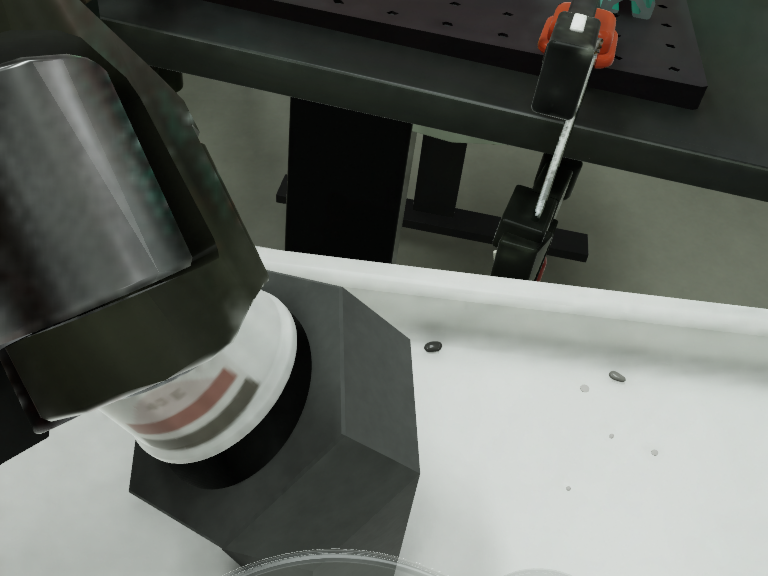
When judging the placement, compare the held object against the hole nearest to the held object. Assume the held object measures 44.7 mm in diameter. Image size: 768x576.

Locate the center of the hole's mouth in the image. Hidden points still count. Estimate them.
(231, 390)
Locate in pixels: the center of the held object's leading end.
(216, 375)
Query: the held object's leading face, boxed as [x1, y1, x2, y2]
[138, 296, 299, 465]
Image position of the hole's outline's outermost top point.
(277, 304)
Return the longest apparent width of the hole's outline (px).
200
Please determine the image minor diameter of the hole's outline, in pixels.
134
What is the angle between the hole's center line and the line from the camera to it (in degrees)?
47.0
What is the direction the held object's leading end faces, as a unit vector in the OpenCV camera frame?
[0.45, 0.59, 0.67]
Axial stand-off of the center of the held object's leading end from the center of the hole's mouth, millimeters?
3.9 mm
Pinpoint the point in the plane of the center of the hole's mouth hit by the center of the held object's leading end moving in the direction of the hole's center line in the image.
(228, 380)
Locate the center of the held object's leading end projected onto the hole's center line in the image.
(220, 385)
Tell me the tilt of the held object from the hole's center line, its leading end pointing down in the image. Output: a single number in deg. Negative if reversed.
+10.3
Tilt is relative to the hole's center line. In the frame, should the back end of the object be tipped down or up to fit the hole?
down
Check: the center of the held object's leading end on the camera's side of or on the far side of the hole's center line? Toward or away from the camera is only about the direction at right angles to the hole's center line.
Far side
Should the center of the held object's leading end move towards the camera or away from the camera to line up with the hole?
Towards
